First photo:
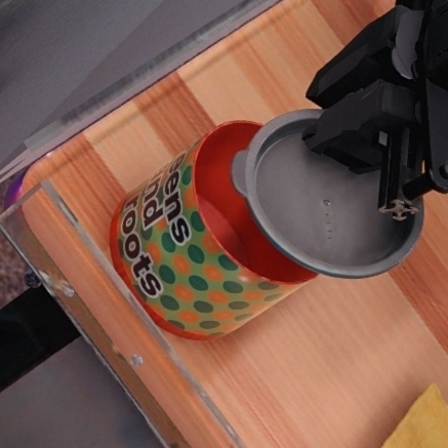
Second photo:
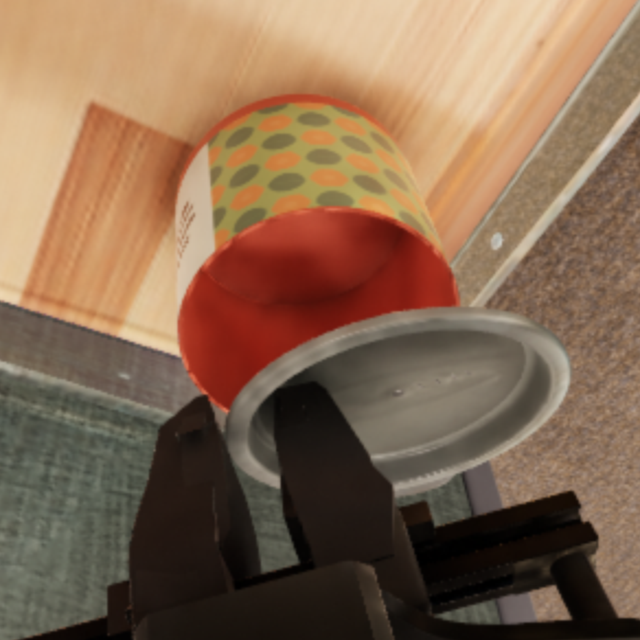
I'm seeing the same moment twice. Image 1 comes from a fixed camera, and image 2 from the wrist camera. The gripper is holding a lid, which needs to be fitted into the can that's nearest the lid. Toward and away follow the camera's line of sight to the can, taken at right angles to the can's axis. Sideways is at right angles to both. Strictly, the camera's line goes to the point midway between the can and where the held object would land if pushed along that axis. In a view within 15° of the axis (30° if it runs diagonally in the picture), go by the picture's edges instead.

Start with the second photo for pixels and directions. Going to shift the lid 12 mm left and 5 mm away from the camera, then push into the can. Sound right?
Not yet. Tilt the lid's back end 16° towards the camera, pivoting on its leading end. Then make that move, and push it straight in.
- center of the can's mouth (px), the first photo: (266, 201)
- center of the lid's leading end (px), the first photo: (327, 200)
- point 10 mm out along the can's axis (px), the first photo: (283, 189)
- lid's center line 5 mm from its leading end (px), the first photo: (333, 193)
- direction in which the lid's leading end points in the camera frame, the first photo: [-0.34, 0.50, 0.80]
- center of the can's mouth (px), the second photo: (320, 334)
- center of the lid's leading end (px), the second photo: (391, 391)
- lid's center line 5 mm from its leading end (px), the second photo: (397, 413)
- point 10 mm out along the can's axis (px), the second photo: (326, 363)
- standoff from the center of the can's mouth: 29 mm
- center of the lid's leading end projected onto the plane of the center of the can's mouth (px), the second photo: (367, 302)
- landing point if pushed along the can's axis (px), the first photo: (277, 234)
